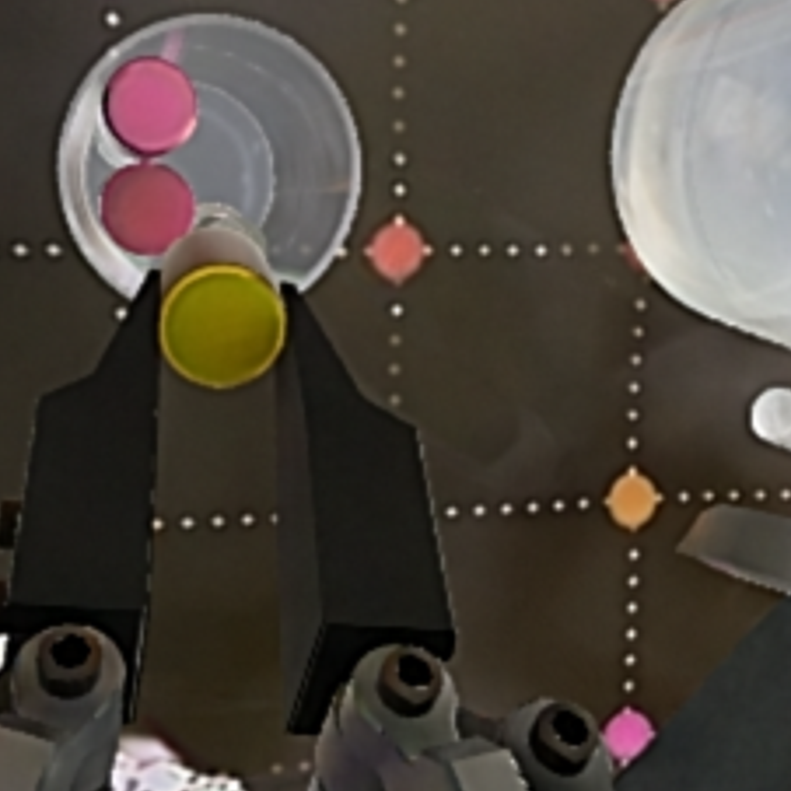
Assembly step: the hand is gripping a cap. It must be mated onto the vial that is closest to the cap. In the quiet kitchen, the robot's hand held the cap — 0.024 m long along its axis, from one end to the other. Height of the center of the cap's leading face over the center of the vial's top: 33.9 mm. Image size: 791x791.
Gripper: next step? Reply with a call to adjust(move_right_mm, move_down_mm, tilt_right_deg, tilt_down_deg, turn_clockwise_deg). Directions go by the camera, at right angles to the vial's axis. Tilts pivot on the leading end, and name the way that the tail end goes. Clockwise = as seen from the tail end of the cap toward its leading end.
adjust(7.7, -2.9, 4, -10, 0)
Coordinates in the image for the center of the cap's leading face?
[213, 282]
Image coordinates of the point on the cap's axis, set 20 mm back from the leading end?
[221, 320]
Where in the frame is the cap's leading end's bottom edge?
[213, 336]
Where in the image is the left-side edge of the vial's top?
[198, 251]
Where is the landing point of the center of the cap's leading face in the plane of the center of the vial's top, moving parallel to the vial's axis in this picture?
[190, 268]
